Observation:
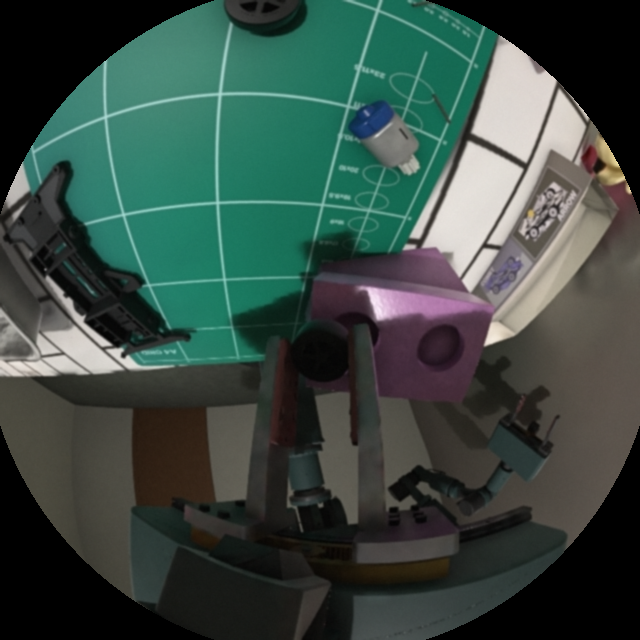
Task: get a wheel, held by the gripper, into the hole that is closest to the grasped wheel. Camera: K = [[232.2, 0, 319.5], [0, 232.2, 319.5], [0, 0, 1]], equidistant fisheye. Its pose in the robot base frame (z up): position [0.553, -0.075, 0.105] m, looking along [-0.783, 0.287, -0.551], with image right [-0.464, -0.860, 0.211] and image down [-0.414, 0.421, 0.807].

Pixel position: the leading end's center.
[324, 344]

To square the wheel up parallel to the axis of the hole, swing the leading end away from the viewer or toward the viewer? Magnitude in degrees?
3° away

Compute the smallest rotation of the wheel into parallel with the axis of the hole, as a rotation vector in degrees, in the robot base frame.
[2, 2, -2]

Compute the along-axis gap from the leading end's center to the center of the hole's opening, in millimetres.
15

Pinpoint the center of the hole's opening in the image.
[352, 338]

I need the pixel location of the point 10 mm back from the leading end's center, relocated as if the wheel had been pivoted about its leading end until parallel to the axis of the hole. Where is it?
[321, 355]

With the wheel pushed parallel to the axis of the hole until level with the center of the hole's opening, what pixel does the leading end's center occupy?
[329, 332]

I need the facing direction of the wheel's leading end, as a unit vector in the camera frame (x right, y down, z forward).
[0.18, -0.37, 0.91]

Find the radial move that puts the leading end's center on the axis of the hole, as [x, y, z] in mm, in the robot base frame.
[-5.8, -8.6, 5.3]

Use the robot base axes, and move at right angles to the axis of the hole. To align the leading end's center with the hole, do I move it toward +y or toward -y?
-y

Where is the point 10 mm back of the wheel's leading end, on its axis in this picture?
[320, 356]

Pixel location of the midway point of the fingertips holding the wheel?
[321, 343]

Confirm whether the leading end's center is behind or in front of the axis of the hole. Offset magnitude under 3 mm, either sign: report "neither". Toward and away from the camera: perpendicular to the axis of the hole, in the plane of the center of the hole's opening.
neither

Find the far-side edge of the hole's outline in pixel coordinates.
[347, 362]

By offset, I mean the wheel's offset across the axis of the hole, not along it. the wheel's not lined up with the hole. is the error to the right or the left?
to the left

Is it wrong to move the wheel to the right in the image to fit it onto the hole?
No
